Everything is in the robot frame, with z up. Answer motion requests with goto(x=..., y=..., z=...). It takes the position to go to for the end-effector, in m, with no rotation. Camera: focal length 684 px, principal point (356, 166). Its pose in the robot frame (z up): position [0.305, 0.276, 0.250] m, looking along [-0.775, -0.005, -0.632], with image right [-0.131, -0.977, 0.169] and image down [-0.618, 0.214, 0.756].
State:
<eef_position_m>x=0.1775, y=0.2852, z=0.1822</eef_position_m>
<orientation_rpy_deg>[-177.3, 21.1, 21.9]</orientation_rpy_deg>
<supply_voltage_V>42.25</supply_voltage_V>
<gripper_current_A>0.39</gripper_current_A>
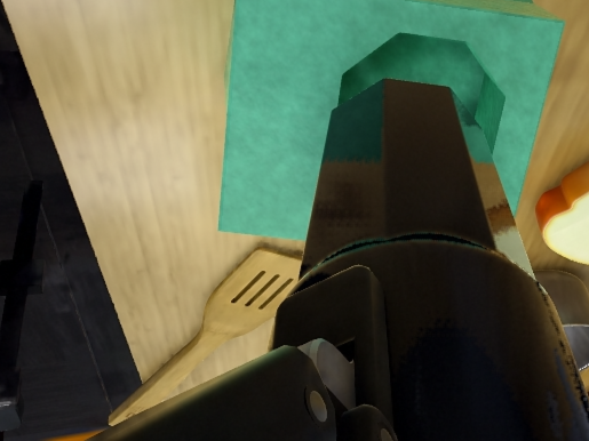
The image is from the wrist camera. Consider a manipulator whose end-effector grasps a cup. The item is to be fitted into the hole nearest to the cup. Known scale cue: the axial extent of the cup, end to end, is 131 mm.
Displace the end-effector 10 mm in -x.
goto(x=0.1675, y=0.2852, z=0.1822)

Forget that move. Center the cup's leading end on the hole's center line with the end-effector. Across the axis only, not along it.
goto(x=0.1788, y=0.2768, z=0.1820)

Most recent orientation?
[-177.3, 21.1, 21.9]
